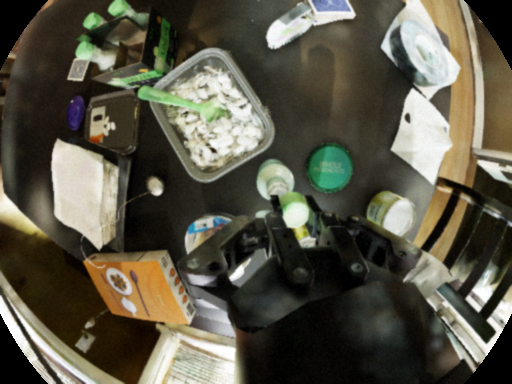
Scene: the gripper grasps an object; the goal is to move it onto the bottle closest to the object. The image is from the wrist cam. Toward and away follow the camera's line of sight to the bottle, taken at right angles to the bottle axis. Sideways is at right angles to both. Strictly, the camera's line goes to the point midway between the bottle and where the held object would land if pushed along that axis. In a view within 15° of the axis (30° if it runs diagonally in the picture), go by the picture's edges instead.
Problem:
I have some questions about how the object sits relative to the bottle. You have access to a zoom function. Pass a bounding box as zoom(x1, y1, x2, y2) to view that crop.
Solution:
zoom(230, 160, 330, 260)
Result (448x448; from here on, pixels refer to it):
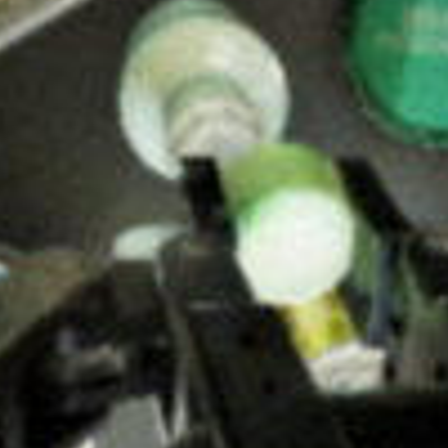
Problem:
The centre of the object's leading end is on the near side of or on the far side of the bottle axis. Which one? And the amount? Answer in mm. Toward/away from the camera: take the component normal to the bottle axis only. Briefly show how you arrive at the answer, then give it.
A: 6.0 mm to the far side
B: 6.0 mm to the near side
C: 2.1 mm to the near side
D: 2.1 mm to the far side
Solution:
Leading end at [273, 201], bottle at [222, 165]
Gap along the axis ≈ 15.3 mm
Pushed straight on, it lands at [264, 179]
Its miss has a component of 27.4 px to the far side
Scale that way ≈ 4.59 px/mm
Offset = 27.4 / 4.59 = 6.0 mm
Answer: A
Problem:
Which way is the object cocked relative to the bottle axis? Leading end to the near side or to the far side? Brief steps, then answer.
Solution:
If it were straight, the object would be seen about 19° from end-on
It's seen about 30° from end-on
Its back end leans 30 - 19 = 11° to the far side, so its leading end points to the near side
Answer: near side
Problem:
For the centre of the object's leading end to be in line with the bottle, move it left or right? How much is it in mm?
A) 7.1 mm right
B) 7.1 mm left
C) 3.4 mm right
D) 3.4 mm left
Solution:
B
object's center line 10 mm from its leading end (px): [283, 226]
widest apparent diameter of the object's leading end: 129 px
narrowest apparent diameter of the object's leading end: 112 px
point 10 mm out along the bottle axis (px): [226, 178]
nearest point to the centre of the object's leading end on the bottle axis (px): [229, 186]
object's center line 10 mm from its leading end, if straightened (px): [281, 218]
